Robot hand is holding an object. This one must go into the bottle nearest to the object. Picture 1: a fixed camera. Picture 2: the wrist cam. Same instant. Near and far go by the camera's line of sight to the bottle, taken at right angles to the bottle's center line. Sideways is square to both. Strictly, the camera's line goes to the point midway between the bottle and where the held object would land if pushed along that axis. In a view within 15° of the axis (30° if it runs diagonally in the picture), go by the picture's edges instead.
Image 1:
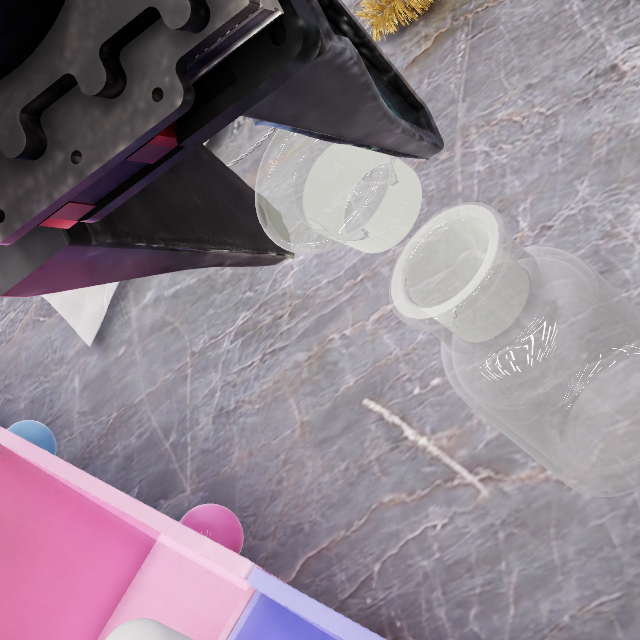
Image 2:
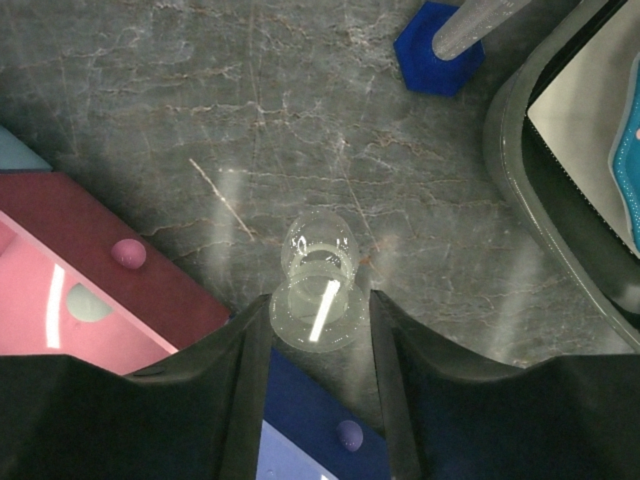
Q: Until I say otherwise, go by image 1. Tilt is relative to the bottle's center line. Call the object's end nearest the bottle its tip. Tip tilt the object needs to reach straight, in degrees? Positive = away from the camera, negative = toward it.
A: -13°

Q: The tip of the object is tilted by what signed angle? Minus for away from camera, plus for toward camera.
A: -13°

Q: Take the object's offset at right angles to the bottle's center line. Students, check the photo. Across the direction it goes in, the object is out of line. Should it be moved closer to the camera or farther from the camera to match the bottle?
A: Closer

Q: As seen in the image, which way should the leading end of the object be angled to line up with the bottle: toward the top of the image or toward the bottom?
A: bottom
